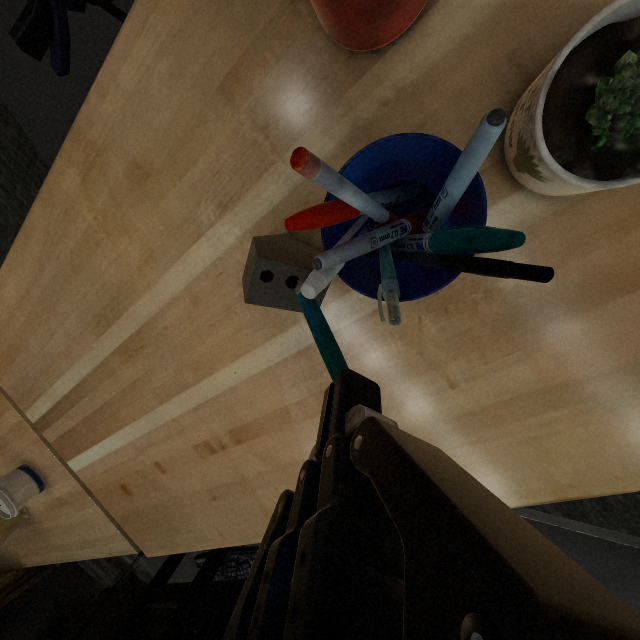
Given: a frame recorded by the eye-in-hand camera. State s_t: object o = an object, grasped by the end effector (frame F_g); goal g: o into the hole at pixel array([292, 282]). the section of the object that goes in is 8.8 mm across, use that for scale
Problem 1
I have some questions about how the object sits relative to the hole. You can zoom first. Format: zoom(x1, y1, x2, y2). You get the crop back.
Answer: zoom(250, 230, 350, 330)
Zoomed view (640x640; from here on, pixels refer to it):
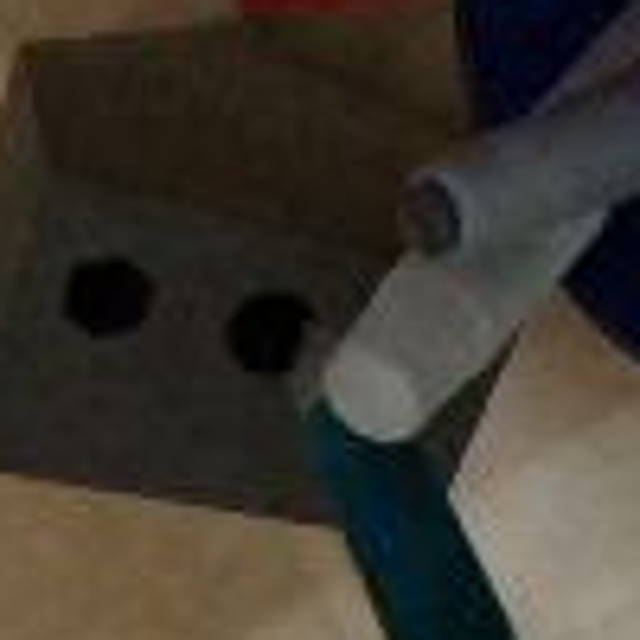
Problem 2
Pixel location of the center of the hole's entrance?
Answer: (273, 333)
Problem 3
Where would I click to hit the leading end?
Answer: (306, 323)
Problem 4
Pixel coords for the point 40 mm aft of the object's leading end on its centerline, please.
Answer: (437, 610)
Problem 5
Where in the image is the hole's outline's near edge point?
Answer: (256, 295)
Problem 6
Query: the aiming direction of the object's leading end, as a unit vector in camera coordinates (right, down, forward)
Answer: [-0.35, -0.74, 0.58]
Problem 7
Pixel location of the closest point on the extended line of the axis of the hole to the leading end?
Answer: (292, 381)
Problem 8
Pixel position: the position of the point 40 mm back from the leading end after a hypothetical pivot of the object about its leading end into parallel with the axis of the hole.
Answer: (405, 542)
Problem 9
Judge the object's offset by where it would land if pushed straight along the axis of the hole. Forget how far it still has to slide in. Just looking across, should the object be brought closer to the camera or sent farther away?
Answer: farther away
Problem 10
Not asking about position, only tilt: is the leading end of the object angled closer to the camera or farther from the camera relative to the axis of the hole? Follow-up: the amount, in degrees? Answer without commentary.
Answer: Closer, 14°
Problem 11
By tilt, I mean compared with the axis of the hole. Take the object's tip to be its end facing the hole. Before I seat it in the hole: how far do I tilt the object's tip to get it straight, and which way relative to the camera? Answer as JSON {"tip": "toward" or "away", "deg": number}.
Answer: {"tip": "away", "deg": 14}
